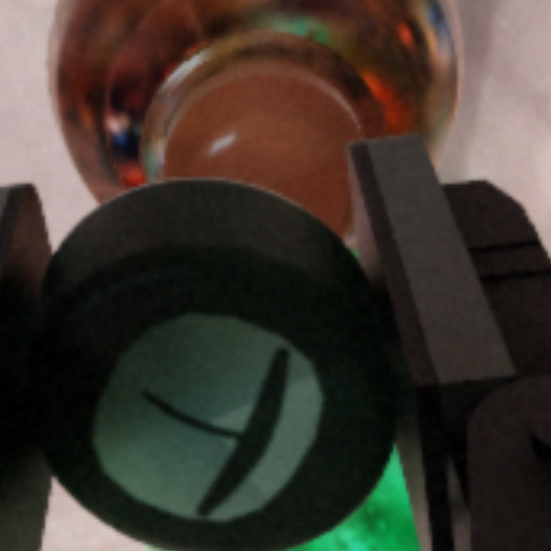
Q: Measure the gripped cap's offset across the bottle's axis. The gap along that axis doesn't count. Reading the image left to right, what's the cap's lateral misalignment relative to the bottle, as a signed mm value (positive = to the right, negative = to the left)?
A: -7.6 mm

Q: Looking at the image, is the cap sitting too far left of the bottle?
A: Yes

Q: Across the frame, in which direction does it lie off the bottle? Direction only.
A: left

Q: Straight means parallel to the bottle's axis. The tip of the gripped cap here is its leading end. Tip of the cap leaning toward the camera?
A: Yes

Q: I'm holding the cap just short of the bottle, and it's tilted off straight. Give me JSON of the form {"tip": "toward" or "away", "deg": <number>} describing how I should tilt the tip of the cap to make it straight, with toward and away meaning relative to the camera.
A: {"tip": "away", "deg": 3}

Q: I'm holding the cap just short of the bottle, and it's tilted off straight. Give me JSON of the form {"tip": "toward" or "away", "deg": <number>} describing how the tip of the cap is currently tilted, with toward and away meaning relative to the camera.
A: {"tip": "toward", "deg": 3}

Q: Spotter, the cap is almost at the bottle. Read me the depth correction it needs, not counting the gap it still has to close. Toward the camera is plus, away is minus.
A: -3.7 mm
